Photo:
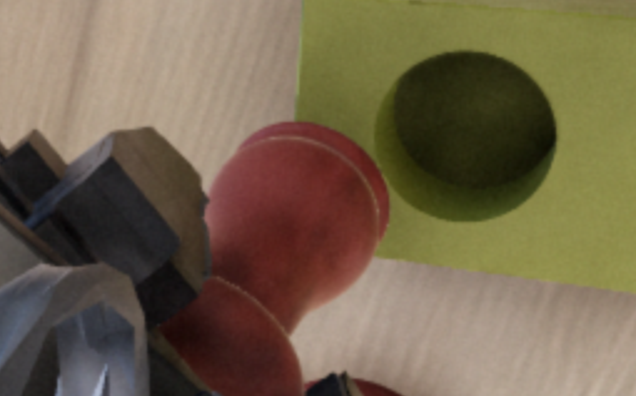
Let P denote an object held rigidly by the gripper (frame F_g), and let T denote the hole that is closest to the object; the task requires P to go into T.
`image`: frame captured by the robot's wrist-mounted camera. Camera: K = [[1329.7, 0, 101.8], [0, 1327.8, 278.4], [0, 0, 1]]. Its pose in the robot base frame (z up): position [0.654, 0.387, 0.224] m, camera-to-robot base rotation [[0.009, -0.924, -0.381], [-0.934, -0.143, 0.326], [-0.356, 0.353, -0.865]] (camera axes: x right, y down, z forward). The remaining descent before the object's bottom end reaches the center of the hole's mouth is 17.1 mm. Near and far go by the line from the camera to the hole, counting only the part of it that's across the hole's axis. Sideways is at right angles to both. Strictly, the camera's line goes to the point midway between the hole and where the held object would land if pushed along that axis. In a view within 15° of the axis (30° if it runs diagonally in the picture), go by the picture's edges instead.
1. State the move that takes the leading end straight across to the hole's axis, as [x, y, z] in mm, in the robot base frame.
[6.1, -19.2, 0.0]

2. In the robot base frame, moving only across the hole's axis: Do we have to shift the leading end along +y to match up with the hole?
No

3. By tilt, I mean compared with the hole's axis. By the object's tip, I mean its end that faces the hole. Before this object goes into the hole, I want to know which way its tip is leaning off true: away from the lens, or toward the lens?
Toward the lens

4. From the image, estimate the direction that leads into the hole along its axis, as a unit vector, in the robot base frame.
[0.00, 0.00, -1.00]

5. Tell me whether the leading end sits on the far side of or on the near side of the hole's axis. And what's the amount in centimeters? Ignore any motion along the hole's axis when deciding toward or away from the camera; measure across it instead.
Far side, 1.4 cm

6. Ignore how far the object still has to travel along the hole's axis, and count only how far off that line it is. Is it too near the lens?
No

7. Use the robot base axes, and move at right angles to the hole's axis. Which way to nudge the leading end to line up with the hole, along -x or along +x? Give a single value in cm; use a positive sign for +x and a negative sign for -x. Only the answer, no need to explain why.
0.6

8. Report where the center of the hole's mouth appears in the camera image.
(463, 138)

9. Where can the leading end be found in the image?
(308, 195)

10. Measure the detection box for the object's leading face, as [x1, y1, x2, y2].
[229, 118, 391, 268]

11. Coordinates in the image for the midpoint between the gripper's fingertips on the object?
(205, 327)

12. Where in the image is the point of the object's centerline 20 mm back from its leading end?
(261, 266)

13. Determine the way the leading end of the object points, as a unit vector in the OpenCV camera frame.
[0.43, -0.52, 0.74]

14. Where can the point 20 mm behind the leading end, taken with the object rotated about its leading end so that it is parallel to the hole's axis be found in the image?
(274, 241)

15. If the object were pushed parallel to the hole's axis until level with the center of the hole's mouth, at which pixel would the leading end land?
(332, 163)

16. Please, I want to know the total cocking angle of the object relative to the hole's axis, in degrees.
12 degrees
